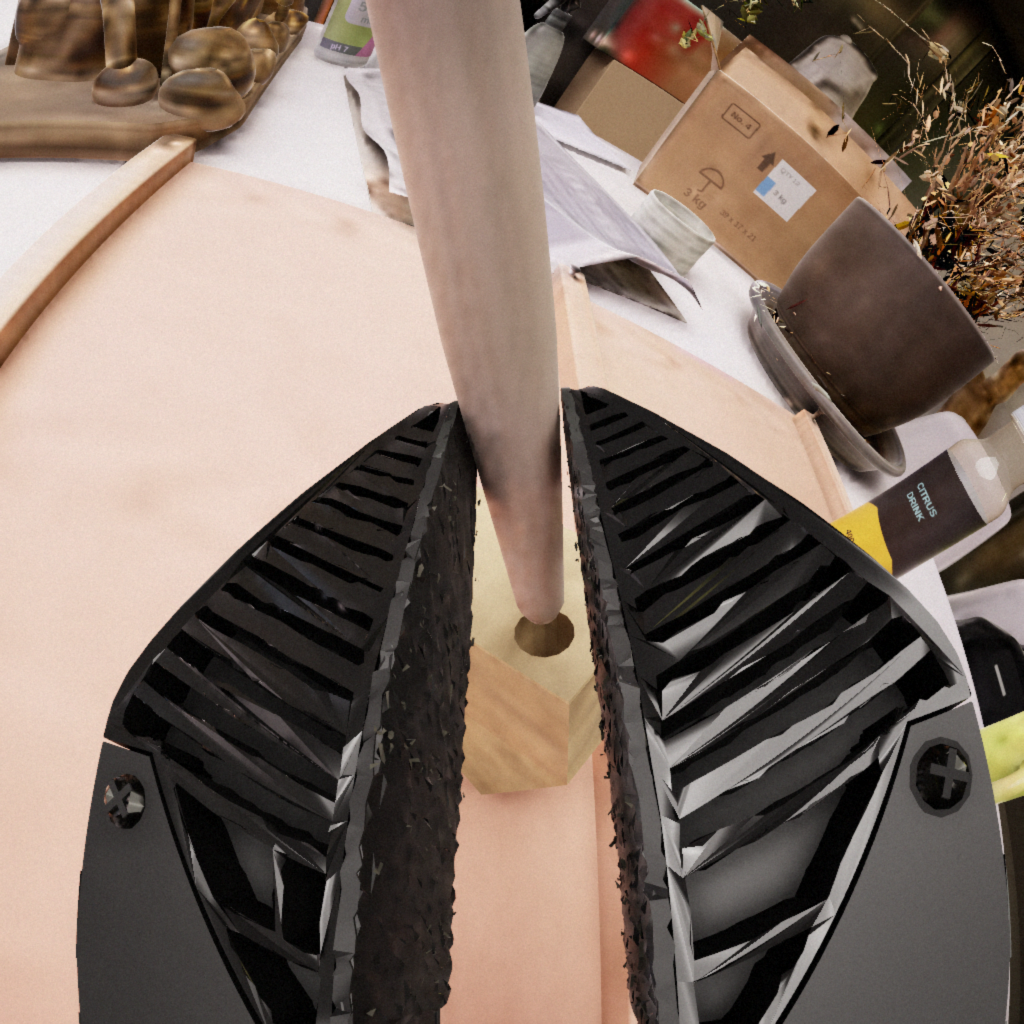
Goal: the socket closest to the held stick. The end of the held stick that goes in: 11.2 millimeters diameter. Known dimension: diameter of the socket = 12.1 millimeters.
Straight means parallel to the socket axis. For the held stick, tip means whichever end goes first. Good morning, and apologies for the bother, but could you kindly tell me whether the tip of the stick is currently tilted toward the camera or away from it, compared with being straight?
Away
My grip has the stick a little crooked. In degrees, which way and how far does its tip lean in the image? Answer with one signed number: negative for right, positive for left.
-3°
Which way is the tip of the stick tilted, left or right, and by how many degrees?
Right, 3 degrees
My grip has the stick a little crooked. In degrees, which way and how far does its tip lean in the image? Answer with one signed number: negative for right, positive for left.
-3°
